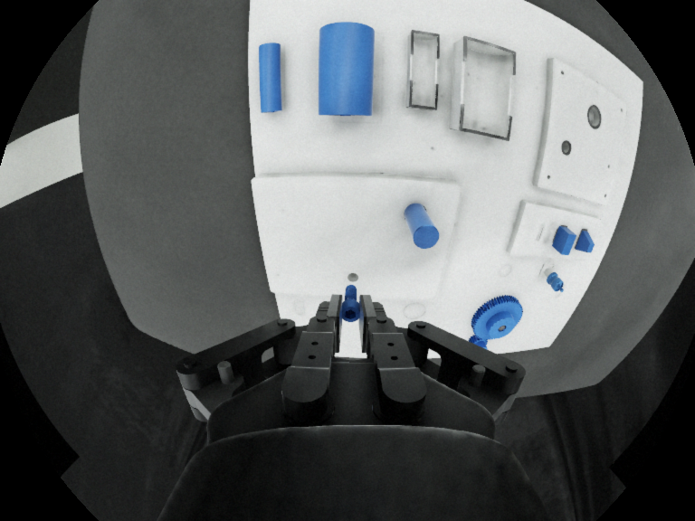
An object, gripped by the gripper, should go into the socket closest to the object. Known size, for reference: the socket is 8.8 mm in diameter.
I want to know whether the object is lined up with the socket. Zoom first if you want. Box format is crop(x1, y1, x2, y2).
crop(310, 230, 410, 330)
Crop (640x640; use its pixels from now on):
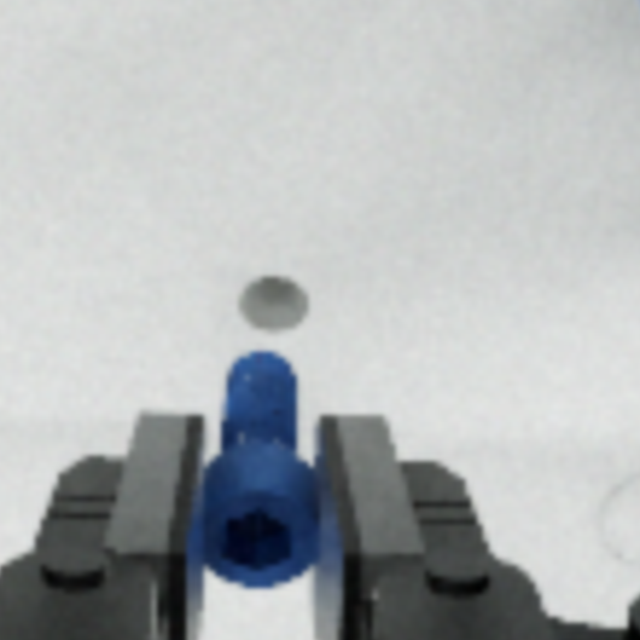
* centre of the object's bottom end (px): (262, 380)
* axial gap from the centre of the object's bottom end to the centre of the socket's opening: 26.4 mm
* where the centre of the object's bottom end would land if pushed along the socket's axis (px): (272, 247)
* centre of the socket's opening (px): (273, 305)
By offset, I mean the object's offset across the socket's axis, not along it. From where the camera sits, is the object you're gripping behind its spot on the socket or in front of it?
In front
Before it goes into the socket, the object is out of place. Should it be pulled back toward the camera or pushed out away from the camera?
Pushed out
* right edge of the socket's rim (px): (308, 307)
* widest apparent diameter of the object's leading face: 73 px
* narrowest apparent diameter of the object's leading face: 60 px
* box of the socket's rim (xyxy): [239, 277, 308, 332]
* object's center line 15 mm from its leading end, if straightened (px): (254, 470)
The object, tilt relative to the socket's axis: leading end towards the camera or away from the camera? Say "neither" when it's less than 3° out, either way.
away
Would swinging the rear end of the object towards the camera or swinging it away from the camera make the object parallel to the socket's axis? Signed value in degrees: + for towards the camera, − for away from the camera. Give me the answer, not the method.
-6.0
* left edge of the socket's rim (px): (238, 302)
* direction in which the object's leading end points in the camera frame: [0.03, -0.45, 0.89]
